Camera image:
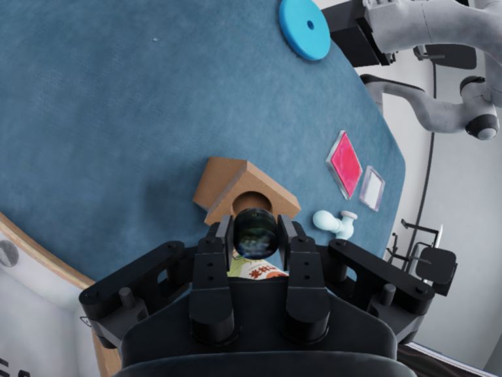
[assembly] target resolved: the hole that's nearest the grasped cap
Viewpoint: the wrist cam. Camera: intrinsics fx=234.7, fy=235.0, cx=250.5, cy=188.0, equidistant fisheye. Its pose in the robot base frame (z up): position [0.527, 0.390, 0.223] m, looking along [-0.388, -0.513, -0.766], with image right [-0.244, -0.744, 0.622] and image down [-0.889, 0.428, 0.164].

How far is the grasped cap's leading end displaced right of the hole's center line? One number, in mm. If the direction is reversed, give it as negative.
+2.3
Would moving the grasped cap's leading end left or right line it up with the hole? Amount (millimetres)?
2.3 mm left
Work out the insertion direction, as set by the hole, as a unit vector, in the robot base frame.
[-0.04, -0.63, -0.77]
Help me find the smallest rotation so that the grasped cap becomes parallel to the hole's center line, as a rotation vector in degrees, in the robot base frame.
[1, 9, -8]
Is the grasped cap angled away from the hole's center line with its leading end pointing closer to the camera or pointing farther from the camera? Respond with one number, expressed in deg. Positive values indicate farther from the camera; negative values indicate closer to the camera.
-12.0
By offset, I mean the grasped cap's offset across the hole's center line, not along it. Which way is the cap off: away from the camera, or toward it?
toward
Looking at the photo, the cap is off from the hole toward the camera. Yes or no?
Yes
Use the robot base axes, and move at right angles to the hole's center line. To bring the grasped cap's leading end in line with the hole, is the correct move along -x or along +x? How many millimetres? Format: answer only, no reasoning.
2.9 mm -x
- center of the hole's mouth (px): (251, 211)
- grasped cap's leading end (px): (255, 224)
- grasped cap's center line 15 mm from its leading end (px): (256, 239)
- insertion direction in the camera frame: [0.00, -0.37, 0.93]
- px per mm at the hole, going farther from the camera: 1.1
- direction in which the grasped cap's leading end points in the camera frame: [-0.03, -0.55, 0.83]
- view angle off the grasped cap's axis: 42.2°
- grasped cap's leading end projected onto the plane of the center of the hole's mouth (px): (254, 207)
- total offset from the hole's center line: 4.2 mm
